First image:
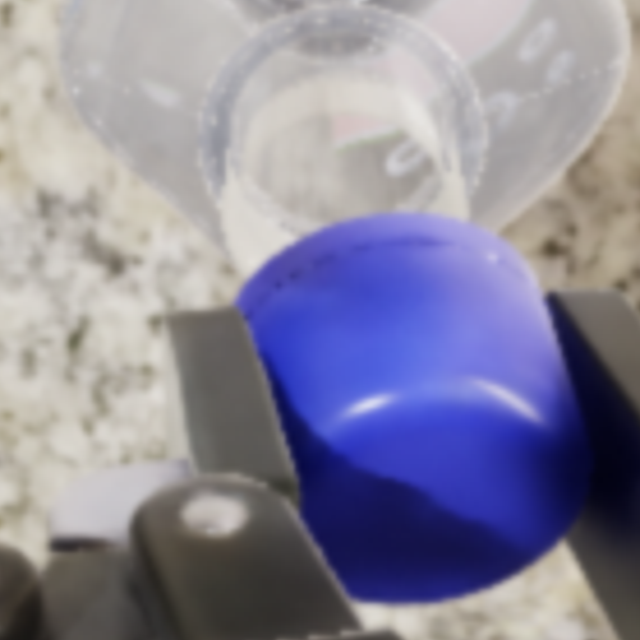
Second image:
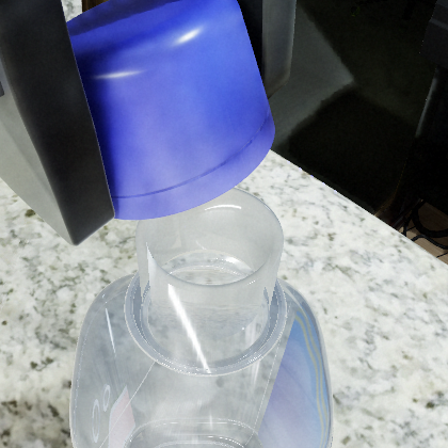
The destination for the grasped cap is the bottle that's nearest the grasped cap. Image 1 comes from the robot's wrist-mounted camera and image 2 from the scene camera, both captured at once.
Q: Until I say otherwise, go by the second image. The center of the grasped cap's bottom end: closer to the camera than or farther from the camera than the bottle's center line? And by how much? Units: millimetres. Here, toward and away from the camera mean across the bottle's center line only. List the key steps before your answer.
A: The second image: leading end at x=174, y=151, bottle at x=209, y=233
The first image: leading end at x=381, y=331, bottle at x=343, y=214
Let g be the gap along the axis, d the offset away from the second image's camera, and s the offset to the right in the second image
s ≈ -5.9 mm
In the second image it looks 11.8 mm out along the axis: 0.67 g + 0.74 d + 0.04 s = 11.8
In the first image it looks 3.1 mm across the axis (right is positive): -0.75 d - 0.66 s = 3.1
Solving: g = 16.8 mm, d = 1.1 mm
Final answer: 1.1 mm farther
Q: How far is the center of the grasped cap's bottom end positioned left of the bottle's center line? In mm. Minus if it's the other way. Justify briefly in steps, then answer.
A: Leading end at x=174, y=151, bottle at x=209, y=233
Gap along the axis ≈ 16.7 mm
Pushed straight on, it lands at x=175, y=227
Its miss has a component of 34.5 px left
Scale that way ≈ 5.89 px/mm
Offset = 34.5 / 5.89 = 5.9 mm
Final answer: 5.9
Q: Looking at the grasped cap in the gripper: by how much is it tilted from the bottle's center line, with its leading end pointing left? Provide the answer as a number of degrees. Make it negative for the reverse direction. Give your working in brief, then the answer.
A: Leading end at x=174, y=151
20 mm back along its center line: x=126, y=30
If it were straight, that would be at x=174, y=30
The difference has a component of 49.7 px left
At about 7.75 px/mm, that's 49.7 / 7.75 = 6.4 mm
Its back end leans asin(6.4 / 20) = 19° that way, so its leading end points right
Final answer: -19
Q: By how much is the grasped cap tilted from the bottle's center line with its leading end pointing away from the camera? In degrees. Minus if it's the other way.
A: -7
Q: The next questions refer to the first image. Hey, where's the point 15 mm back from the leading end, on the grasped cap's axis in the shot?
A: x=410, y=451
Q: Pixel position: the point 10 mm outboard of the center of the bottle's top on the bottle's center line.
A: x=345, y=254
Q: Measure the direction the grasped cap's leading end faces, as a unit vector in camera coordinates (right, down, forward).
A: [-0.03, -0.64, 0.77]
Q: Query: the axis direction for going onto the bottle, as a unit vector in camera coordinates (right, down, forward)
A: [0.14, -0.37, 0.92]
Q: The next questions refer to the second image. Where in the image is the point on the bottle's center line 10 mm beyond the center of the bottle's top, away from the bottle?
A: x=212, y=190
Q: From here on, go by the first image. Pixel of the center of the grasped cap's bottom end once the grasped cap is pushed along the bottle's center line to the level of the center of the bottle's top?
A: x=375, y=258
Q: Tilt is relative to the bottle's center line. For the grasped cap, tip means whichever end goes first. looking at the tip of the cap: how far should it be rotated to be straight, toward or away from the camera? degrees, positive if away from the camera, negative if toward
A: +19°
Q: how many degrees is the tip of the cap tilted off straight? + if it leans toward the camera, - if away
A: +19°
